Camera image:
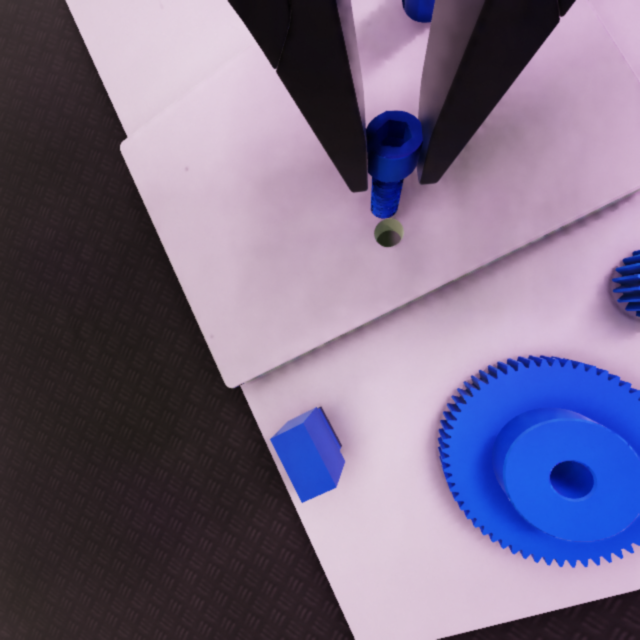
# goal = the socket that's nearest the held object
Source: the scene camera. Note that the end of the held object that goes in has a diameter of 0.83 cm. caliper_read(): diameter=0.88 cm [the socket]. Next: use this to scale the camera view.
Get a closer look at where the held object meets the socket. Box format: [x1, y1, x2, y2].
[310, 110, 490, 290]
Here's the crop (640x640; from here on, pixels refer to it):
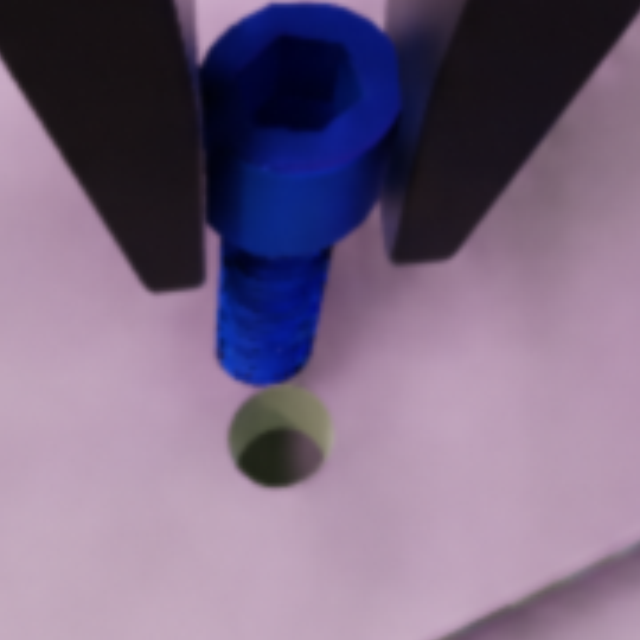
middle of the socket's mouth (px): [280, 436]
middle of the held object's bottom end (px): [263, 346]
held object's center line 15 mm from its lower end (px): [281, 226]
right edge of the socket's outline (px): [332, 431]
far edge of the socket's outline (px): [278, 385]
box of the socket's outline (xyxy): [229, 385, 331, 487]
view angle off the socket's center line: 15°
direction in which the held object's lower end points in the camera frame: [0.11, 0.24, 0.97]
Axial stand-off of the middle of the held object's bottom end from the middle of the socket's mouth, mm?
Can't tell exactly when looking along the axis: probably 0 to 11 mm. A look from the side would help.
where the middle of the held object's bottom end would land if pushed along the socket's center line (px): [264, 362]
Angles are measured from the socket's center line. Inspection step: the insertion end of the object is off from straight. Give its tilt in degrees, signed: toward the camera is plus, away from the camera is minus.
14°
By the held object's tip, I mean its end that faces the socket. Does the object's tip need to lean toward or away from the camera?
It needs to lean away from the camera.
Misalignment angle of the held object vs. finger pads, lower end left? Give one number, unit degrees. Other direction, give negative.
+3
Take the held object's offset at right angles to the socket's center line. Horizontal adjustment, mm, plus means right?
1.1 mm
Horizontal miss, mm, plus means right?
-1.1 mm
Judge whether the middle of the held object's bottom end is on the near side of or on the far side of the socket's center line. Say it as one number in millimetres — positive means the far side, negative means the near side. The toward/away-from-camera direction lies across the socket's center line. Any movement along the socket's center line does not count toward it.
+6.8
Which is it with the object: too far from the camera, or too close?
Too far from the camera, 6.8 mm.
